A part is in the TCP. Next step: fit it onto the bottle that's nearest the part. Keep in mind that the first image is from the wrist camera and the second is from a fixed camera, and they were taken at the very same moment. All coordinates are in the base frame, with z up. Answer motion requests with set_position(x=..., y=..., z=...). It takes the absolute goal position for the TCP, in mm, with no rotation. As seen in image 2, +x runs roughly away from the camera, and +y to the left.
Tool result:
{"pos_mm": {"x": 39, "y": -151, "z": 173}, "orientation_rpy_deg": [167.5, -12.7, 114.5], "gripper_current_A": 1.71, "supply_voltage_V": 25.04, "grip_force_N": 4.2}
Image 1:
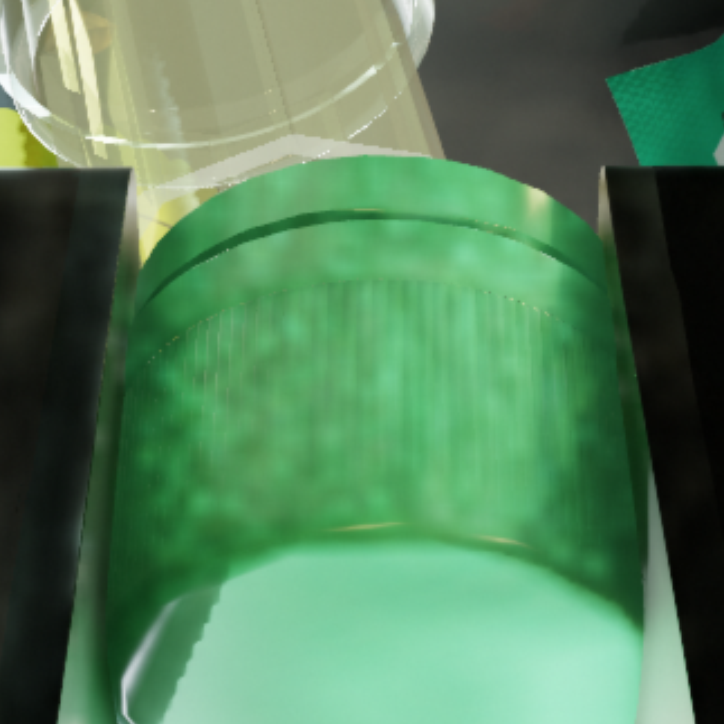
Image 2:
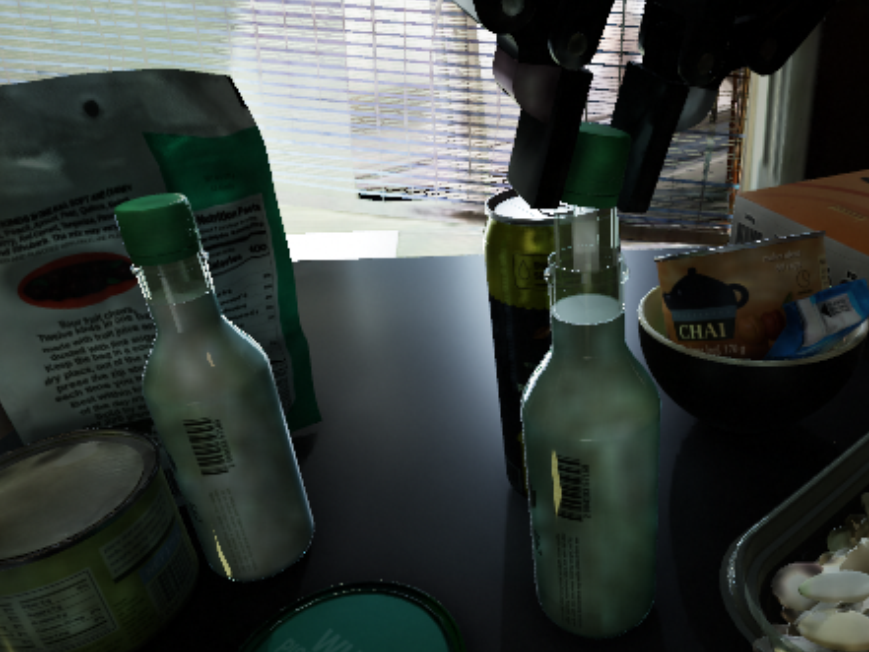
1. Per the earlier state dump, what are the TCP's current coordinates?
{"x": 39, "y": -151, "z": 173}
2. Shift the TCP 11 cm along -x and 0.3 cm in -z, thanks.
set_position(x=-71, y=-151, z=170)
